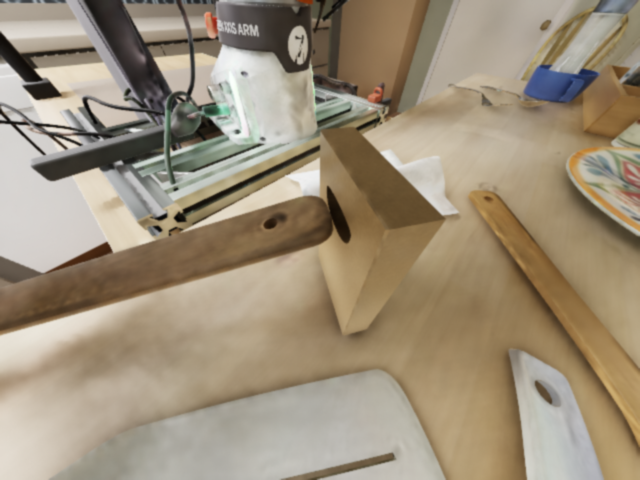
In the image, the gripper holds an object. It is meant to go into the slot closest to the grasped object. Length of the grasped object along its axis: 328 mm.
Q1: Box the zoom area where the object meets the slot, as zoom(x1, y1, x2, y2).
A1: zoom(40, 20, 430, 410)
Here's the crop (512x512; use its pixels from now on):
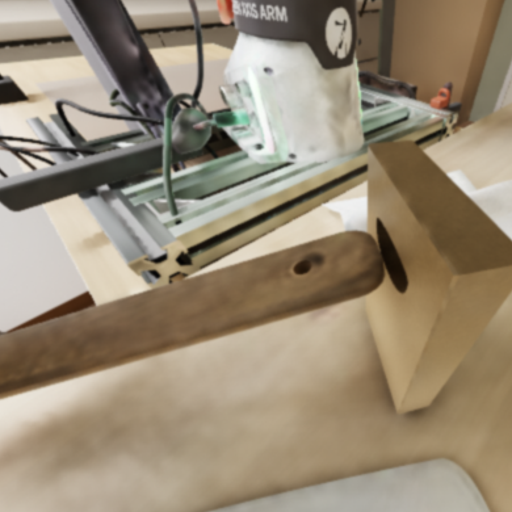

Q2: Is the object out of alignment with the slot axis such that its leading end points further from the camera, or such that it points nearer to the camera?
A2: Nearer

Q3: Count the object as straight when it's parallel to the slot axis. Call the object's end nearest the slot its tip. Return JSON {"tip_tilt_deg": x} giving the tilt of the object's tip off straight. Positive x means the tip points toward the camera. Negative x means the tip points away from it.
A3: {"tip_tilt_deg": 7}

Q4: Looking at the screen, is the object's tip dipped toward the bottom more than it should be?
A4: No

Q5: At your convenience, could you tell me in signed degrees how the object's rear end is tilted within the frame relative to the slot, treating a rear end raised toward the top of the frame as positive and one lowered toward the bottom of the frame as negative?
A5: -7°

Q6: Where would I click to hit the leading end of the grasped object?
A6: [380, 256]

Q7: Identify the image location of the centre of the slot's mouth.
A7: [389, 256]

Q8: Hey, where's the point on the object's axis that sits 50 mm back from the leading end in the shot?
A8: [230, 301]

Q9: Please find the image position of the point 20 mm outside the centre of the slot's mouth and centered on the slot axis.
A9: [328, 266]

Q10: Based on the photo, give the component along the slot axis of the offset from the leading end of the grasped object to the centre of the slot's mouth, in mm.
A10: 3 mm

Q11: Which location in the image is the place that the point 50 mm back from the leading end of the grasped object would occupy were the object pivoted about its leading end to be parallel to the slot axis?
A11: [215, 283]

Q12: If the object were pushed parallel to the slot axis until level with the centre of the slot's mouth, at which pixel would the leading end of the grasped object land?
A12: [388, 255]

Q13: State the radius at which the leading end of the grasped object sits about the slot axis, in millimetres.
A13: 1 mm
